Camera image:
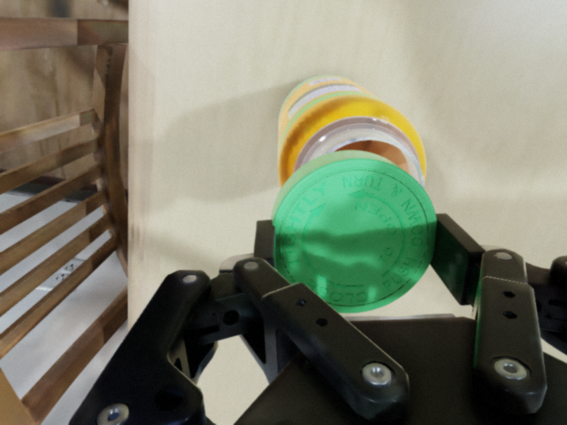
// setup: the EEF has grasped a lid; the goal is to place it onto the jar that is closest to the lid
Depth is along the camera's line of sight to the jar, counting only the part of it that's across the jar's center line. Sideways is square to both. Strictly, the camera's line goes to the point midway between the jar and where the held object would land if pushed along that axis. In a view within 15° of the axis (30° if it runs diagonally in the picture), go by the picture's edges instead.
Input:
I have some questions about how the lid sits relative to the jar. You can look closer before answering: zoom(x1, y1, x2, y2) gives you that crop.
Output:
zoom(190, 80, 470, 360)
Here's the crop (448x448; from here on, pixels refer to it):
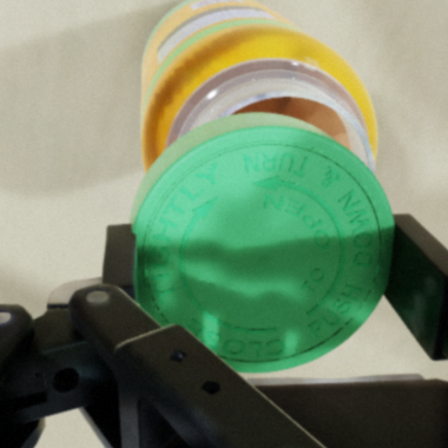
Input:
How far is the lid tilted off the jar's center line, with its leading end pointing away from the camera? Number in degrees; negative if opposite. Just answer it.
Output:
+6
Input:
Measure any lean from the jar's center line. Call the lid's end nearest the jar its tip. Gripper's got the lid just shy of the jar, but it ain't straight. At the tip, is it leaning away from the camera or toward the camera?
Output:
Away
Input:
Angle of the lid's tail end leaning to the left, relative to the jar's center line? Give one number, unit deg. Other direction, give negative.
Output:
-4
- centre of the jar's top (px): (278, 185)
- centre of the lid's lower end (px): (250, 233)
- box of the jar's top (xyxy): [184, 91, 375, 267]
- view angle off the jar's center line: 26°
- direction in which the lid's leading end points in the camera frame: [-0.02, -0.32, 0.95]
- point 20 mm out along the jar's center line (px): (292, 212)
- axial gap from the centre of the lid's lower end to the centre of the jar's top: 25.4 mm
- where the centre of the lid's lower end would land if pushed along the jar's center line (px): (238, 197)
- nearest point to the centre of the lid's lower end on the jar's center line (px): (296, 220)
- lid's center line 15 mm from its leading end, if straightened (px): (258, 259)
